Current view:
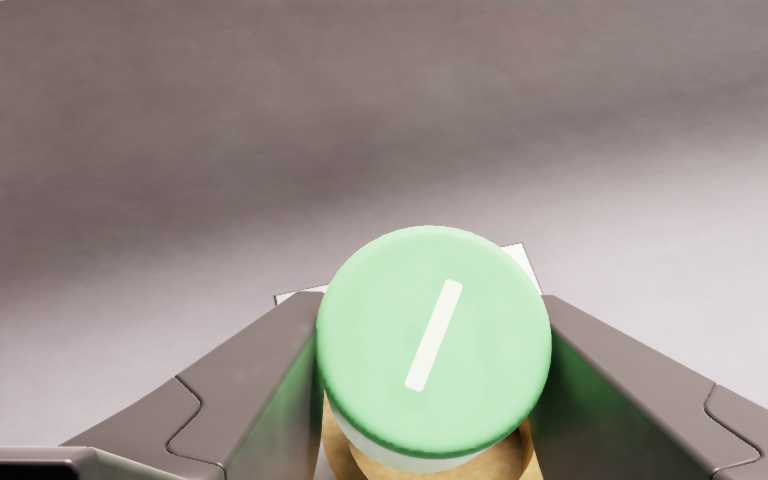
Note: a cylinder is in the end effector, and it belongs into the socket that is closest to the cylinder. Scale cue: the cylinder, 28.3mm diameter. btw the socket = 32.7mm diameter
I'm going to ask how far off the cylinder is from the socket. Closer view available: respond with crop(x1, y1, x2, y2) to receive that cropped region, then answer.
crop(200, 90, 590, 480)
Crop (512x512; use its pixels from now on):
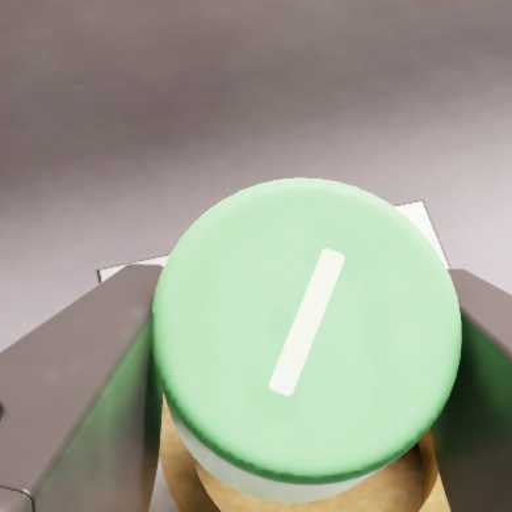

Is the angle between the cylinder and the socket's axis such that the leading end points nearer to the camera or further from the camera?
further

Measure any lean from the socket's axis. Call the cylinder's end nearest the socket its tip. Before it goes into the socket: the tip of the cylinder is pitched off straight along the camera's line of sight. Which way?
Away from the lens

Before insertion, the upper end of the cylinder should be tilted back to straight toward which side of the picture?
Left
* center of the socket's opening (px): (316, 424)
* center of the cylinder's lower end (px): (288, 376)
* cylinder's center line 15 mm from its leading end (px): (297, 350)
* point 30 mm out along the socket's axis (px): (335, 323)

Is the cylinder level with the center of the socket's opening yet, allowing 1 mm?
no
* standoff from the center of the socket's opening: 15 mm
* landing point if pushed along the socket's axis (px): (282, 423)
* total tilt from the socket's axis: 13 degrees
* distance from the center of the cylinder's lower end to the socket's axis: 4 mm
